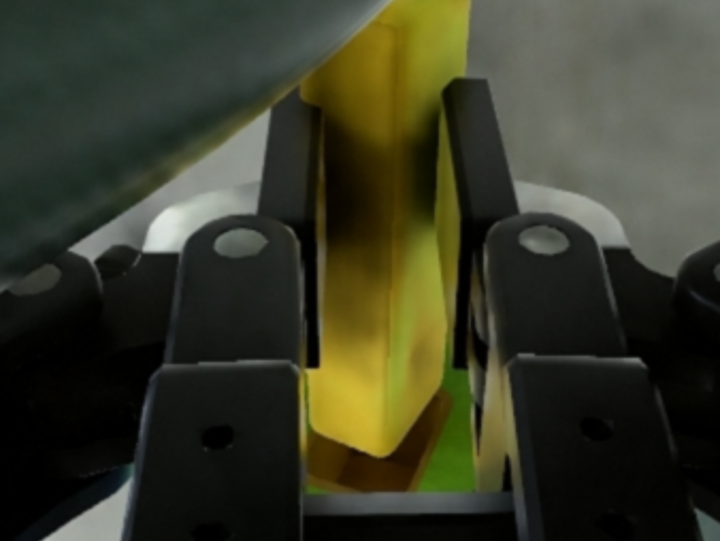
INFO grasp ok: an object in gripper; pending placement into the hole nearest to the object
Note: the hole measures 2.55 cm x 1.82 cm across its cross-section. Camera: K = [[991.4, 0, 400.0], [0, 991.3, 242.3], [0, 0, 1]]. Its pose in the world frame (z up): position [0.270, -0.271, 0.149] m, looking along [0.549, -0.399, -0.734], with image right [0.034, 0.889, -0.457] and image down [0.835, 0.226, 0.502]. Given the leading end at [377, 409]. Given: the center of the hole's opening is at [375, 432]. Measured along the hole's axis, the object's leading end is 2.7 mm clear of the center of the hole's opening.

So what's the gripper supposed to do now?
Turn the object 8 degrees counterclockwise, as seen from its back end. Shift the object 3.0 mm to the near side. Then push it straight in.

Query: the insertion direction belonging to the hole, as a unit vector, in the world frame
[1.00, -0.07, 0.00]

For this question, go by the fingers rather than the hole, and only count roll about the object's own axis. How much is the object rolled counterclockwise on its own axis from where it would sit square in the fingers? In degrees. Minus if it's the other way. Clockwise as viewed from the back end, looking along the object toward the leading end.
-29

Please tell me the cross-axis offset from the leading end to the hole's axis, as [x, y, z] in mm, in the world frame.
[0.1, 1.2, 2.7]

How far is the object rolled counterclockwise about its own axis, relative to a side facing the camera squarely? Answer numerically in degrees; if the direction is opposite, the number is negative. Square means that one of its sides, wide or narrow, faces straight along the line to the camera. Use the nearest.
-27

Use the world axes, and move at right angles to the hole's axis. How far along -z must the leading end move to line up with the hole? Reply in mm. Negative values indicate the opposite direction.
-2.7
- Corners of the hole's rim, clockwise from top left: [352, 371], [448, 396], [402, 503], [295, 472]
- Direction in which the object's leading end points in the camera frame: [-0.03, 0.83, 0.55]
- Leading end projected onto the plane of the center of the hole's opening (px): [376, 420]
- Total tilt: 2 degrees
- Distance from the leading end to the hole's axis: 3.0 mm
